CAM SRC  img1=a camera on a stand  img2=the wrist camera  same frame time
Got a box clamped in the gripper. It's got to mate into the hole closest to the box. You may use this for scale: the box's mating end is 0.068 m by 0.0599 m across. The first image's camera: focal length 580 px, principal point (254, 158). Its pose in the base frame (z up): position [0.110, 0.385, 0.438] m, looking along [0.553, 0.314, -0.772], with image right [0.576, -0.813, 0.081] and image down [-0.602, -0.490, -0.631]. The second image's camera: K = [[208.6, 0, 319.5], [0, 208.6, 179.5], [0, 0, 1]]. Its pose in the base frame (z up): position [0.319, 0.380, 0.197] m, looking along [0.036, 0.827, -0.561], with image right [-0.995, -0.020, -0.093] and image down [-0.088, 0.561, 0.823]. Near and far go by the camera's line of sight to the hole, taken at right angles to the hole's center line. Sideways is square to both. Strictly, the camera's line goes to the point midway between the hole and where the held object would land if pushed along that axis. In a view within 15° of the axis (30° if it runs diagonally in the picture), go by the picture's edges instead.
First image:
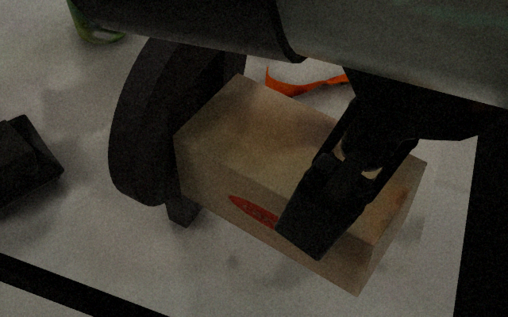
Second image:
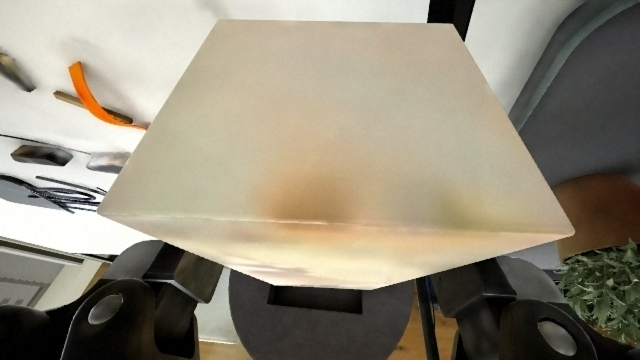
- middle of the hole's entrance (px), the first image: (197, 109)
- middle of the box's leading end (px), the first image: (208, 133)
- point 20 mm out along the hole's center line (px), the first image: (223, 121)
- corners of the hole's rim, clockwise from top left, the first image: (225, 45), (221, 109), (169, 172), (166, 109)
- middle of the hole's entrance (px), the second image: (317, 263)
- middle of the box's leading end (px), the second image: (323, 243)
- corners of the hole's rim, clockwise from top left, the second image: (282, 225), (361, 229), (363, 314), (266, 304)
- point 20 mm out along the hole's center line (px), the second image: (314, 257)
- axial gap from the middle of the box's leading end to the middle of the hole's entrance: 12.1 mm
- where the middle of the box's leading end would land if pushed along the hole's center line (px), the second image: (325, 248)
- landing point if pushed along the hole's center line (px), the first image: (193, 126)
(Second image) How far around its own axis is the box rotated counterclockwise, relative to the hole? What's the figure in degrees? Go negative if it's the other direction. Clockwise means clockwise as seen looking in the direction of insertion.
3
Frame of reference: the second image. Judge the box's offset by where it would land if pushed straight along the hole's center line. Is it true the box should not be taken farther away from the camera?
Yes
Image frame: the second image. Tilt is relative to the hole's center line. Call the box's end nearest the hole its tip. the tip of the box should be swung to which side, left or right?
right
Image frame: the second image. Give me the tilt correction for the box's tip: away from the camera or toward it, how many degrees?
Toward the camera, 6°
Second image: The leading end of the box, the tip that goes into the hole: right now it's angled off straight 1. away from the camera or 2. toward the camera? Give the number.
1
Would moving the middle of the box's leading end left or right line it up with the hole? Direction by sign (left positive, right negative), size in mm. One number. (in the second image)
9.9
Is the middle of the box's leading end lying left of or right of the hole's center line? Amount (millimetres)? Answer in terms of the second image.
right, 9.9 mm
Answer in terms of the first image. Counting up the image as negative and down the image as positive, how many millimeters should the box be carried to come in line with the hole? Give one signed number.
-11.6 mm
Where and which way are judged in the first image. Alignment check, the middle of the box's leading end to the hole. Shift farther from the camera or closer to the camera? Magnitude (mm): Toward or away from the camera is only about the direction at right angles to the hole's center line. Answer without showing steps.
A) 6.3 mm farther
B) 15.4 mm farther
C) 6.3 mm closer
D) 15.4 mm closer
C
